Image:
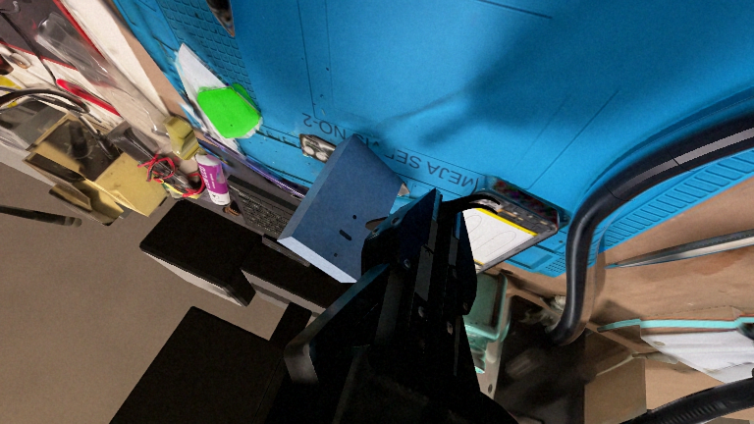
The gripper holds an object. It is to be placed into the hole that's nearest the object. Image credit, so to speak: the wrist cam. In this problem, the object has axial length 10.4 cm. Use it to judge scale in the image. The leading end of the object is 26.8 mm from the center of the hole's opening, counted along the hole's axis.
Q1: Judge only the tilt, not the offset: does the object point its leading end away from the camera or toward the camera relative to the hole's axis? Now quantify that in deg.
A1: away, 5 deg

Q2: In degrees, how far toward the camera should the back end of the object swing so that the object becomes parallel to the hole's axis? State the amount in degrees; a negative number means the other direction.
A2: -5

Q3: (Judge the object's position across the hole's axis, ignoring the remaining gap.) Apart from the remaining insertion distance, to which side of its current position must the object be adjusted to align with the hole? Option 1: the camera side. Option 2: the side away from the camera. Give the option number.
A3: 1

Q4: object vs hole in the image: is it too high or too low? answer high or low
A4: high

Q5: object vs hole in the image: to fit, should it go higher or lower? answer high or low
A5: low
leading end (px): (367, 227)
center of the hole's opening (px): (345, 235)
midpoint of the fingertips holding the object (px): (428, 212)
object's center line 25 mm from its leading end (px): (387, 222)
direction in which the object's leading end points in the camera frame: [-0.56, 0.17, 0.81]
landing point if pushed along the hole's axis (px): (347, 231)
